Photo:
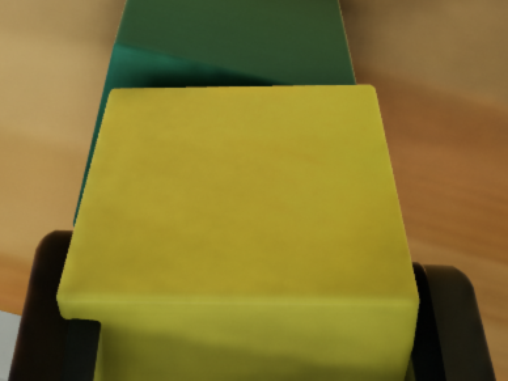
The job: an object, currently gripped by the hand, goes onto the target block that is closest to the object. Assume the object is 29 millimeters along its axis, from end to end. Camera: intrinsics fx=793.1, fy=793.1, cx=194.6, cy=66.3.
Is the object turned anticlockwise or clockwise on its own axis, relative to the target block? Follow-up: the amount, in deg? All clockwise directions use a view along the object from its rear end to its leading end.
Anticlockwise, 18°
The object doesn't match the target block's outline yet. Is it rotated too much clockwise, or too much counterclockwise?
It's rotated too much counterclockwise.
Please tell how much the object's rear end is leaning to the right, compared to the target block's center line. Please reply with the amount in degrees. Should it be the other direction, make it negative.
-1
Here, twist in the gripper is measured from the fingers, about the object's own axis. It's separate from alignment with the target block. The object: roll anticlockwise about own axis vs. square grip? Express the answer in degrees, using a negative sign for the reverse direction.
6
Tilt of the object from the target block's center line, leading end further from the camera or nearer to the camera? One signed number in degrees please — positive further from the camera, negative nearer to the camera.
-2
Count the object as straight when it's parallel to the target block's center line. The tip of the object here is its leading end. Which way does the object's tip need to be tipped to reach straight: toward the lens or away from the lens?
Away from the lens, by 2°.
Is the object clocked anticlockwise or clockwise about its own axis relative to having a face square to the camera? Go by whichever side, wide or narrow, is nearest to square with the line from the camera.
Anticlockwise
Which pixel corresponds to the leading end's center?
(244, 182)
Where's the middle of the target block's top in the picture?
(207, 171)
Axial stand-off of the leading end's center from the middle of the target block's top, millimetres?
2.3 mm
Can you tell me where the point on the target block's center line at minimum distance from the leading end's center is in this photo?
(206, 184)
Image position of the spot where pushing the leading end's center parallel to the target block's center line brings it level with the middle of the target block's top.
(244, 169)
